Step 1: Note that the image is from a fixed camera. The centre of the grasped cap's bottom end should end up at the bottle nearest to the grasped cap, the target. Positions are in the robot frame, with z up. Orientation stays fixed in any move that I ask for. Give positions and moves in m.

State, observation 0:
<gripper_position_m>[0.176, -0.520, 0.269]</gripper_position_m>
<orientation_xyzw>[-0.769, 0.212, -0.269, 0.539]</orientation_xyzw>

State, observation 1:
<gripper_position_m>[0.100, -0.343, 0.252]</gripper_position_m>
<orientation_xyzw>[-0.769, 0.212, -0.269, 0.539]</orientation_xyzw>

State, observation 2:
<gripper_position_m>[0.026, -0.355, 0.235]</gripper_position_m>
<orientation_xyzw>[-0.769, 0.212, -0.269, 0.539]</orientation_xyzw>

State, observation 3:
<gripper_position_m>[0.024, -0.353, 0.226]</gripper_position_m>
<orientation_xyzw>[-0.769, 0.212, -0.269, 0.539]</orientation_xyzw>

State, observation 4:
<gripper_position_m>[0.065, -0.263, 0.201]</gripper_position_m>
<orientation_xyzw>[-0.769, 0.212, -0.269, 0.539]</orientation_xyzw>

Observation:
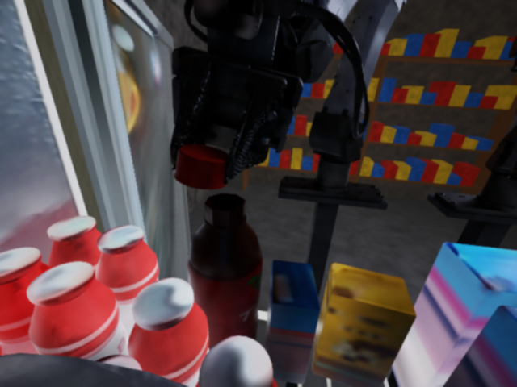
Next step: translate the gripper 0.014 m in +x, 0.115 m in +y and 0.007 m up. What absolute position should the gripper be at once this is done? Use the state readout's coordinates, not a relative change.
[0.079, -0.148, 0.208]
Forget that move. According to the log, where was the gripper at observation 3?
[0.024, -0.353, 0.226]
